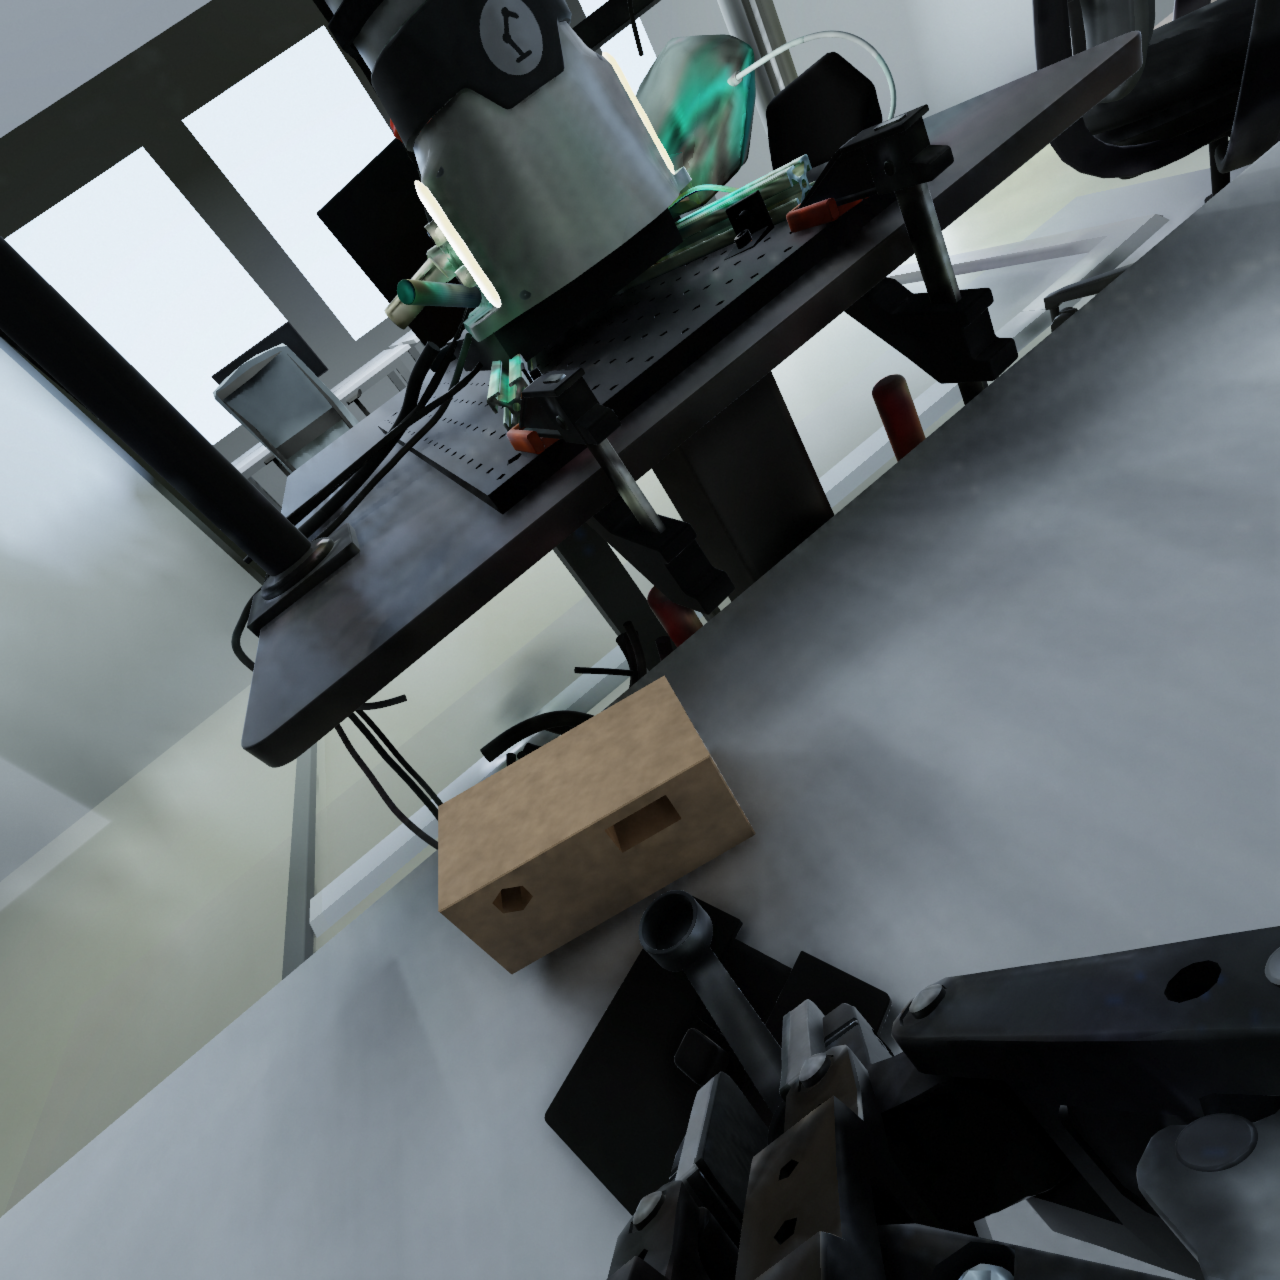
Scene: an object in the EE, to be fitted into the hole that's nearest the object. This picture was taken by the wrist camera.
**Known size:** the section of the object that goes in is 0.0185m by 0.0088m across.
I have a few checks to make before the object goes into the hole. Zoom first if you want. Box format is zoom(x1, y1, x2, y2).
zoom(380, 680, 940, 1240)
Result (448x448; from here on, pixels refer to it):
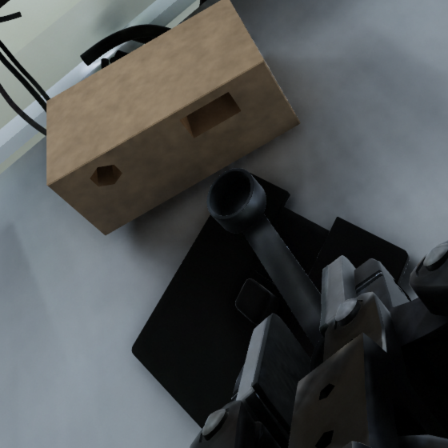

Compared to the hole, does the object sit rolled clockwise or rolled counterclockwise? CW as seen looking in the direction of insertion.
counterclockwise

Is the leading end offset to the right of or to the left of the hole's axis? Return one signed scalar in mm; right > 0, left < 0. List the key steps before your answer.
Leading end at (224, 182), hole at (210, 115)
Gap along the axis ≈ 31.6 mm
Pushed straight in, it lands at (202, 119)
Its miss has a component of 9.3 px left
Scale that way ≈ 2.48 px/mm
Offset = 9.3 / 2.48 = 3.8 mm
Final answer: -3.8

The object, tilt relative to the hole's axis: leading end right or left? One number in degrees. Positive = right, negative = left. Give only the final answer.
-11

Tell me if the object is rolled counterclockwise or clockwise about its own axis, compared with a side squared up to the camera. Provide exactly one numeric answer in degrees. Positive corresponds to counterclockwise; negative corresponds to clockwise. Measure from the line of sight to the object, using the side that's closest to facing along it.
6

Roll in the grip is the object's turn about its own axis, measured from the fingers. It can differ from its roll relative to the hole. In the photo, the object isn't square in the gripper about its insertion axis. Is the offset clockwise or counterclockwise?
Clockwise

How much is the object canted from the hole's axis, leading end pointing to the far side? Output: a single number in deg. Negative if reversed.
10

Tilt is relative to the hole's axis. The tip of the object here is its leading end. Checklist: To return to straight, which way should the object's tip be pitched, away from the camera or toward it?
The tip should be pitched 10° toward the camera.

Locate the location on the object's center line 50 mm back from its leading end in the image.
(300, 294)

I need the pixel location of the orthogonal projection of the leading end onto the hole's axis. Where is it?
(234, 177)
